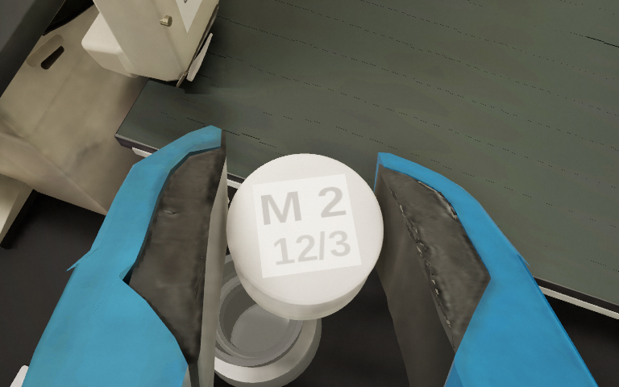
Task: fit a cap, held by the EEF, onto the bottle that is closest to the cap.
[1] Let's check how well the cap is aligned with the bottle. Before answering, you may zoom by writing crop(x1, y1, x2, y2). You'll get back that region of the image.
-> crop(110, 27, 470, 387)
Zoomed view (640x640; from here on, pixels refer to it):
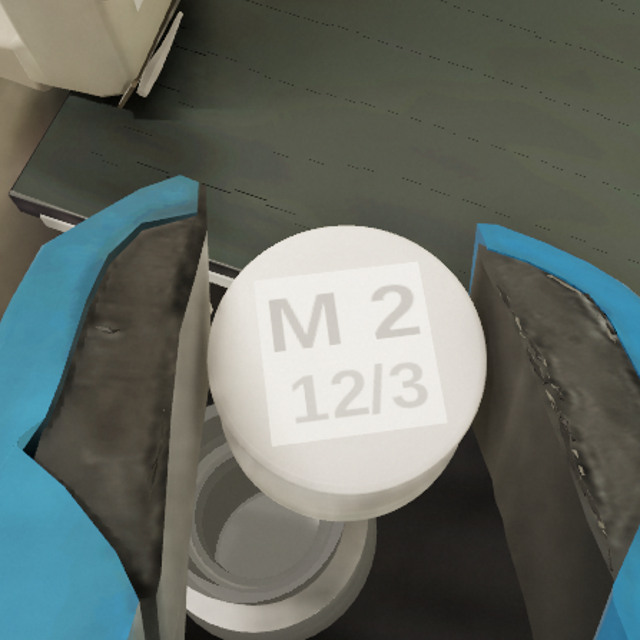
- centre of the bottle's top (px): (247, 495)
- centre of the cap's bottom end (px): (343, 396)
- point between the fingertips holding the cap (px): (343, 260)
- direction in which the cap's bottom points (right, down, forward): [-0.04, 0.35, 0.94]
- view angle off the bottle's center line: 9 degrees

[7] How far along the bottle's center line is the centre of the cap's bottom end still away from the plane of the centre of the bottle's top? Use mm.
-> Unclear from nearly end-on: about 0 to 16 mm. A look from the side would settle it.
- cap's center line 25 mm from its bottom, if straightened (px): (347, 352)
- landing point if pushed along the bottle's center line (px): (342, 408)

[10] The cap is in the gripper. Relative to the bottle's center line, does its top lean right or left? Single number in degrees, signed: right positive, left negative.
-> 0

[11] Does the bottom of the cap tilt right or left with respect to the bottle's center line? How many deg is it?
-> 0 degrees

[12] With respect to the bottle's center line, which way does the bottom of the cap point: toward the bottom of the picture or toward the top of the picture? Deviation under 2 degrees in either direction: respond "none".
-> none

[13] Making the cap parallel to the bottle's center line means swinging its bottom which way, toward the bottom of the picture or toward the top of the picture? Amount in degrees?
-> down, 1 degree

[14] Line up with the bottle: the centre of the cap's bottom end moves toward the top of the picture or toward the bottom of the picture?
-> down

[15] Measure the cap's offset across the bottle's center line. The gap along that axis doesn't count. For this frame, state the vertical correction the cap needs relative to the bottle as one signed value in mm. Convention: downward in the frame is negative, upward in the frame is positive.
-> -15.4 mm
